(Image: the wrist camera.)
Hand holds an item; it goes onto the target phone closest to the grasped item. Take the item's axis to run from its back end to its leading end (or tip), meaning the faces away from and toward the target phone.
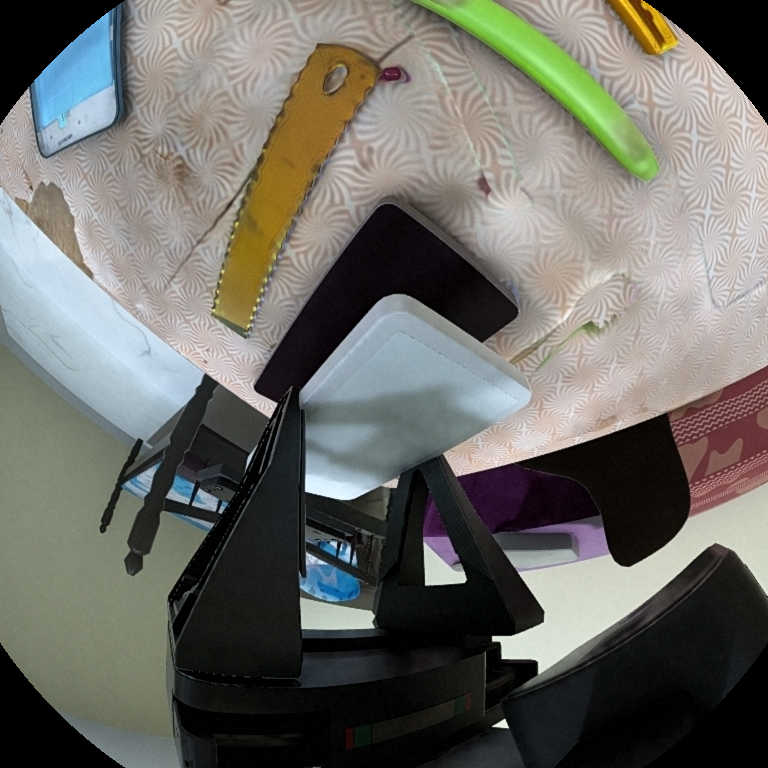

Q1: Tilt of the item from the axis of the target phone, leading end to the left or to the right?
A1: Left
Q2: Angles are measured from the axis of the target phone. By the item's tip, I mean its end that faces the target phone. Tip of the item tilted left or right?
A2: Left
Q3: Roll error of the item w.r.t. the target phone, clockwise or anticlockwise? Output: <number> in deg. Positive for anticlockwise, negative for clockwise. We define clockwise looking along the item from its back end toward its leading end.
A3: -0.5
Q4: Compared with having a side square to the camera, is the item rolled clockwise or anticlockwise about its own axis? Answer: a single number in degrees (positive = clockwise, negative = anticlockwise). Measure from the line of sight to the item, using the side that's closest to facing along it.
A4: +32.9
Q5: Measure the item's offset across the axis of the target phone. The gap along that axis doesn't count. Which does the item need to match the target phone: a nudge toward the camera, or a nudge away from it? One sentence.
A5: It needs a nudge away from the camera.
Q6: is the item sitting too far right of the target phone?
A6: yes
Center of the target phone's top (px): [358, 357]
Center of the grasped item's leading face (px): [360, 429]
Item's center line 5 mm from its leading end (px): [360, 441]
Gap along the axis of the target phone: 45.0 mm
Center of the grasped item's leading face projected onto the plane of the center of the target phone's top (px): [377, 345]
